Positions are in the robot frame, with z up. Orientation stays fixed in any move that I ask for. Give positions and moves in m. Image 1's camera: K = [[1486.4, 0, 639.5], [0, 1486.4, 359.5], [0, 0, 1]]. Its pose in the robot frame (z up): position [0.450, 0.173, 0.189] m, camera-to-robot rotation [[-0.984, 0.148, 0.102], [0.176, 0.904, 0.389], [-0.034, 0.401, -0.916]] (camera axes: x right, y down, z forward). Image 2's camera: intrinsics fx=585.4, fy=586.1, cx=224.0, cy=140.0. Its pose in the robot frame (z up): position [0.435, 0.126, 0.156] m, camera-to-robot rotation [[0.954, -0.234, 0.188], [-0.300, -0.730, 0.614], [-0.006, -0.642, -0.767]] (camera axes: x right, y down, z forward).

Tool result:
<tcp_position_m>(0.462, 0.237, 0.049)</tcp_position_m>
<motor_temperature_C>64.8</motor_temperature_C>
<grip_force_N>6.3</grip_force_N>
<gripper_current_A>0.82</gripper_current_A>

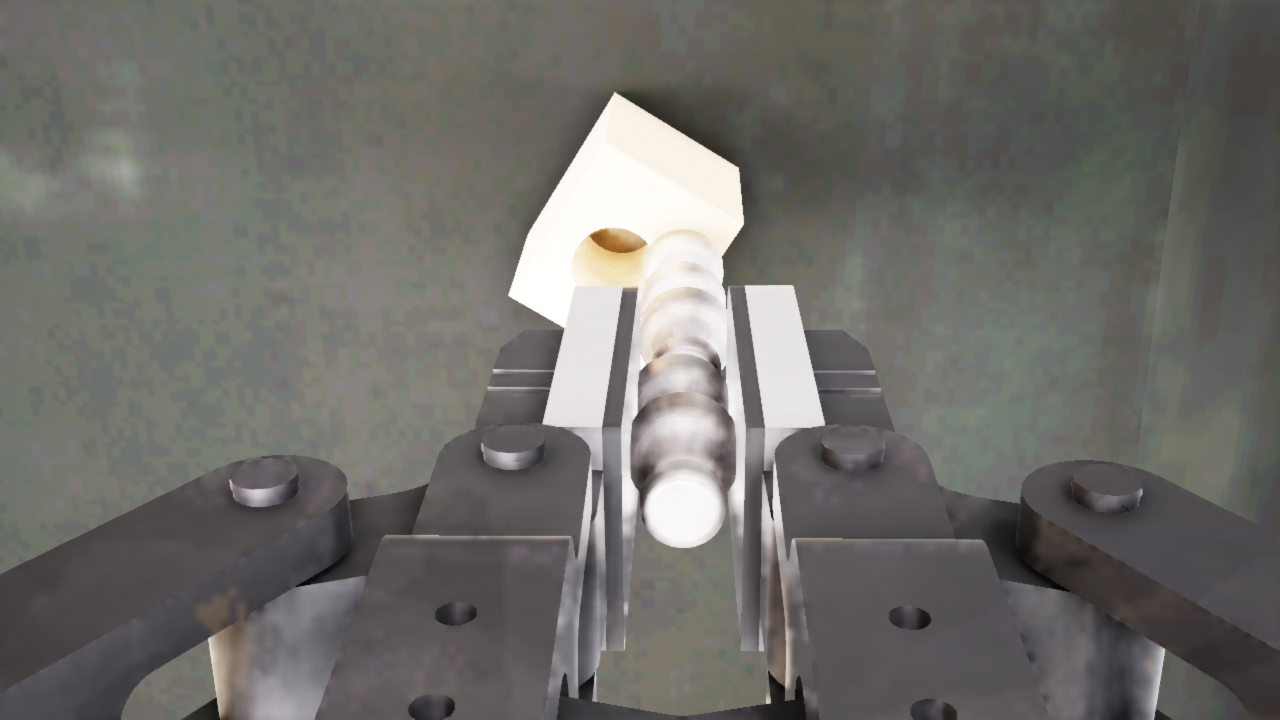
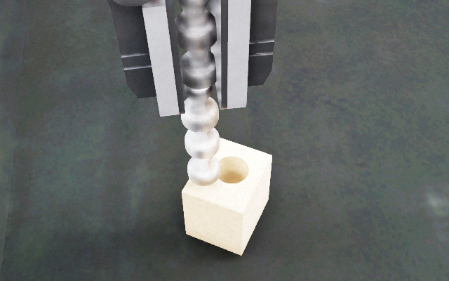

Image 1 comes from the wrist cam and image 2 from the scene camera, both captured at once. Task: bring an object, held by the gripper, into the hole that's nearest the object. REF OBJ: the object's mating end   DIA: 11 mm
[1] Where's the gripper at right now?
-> (0.462, 0.237, 0.049)
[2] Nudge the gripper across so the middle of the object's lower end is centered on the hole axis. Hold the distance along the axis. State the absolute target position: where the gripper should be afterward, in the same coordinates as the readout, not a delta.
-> (0.471, 0.236, 0.049)
